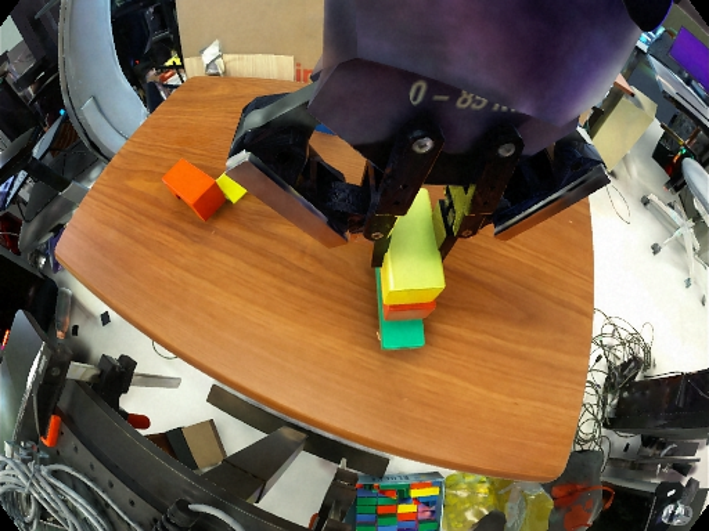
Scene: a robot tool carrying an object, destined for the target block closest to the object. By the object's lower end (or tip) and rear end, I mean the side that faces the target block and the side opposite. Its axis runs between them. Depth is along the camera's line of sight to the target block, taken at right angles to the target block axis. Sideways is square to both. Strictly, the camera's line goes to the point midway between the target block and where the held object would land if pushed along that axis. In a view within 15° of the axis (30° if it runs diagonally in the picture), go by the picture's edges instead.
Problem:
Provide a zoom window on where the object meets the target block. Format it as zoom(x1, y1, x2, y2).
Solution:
zoom(270, 190, 460, 380)
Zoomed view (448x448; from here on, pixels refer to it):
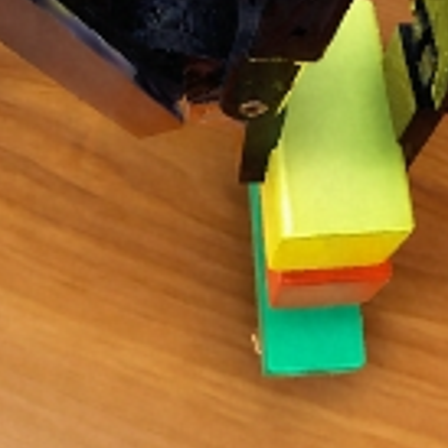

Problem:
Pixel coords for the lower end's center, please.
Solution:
(312, 157)

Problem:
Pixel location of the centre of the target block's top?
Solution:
(325, 170)

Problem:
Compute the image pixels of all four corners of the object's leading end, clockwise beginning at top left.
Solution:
(247, 60), (350, 57), (382, 266), (266, 273)

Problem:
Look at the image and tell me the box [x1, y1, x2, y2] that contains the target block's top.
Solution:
[261, 71, 394, 285]

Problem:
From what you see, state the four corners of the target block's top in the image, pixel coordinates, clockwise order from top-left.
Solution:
(261, 73), (362, 71), (394, 278), (279, 285)

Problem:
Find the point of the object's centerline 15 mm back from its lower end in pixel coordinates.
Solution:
(322, 131)

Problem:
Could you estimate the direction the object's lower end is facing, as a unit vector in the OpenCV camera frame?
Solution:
[0.00, 0.38, 0.93]

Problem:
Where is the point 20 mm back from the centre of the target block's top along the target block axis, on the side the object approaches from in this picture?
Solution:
(339, 136)

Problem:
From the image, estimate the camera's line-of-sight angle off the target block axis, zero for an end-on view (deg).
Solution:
26°

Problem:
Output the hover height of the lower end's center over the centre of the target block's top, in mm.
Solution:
1.6 mm

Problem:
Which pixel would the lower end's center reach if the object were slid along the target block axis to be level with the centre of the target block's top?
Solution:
(312, 159)

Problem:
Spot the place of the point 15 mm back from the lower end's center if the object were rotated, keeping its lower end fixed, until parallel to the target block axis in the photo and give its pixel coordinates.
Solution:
(322, 131)

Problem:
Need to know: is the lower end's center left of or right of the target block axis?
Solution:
left

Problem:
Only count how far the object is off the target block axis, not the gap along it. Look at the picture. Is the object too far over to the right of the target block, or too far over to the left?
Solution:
left

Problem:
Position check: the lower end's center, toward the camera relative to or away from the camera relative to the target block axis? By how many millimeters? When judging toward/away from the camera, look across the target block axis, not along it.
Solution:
away, 1.4 mm

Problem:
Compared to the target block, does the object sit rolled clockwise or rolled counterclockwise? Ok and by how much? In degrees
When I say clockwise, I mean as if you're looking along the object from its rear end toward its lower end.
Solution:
0°
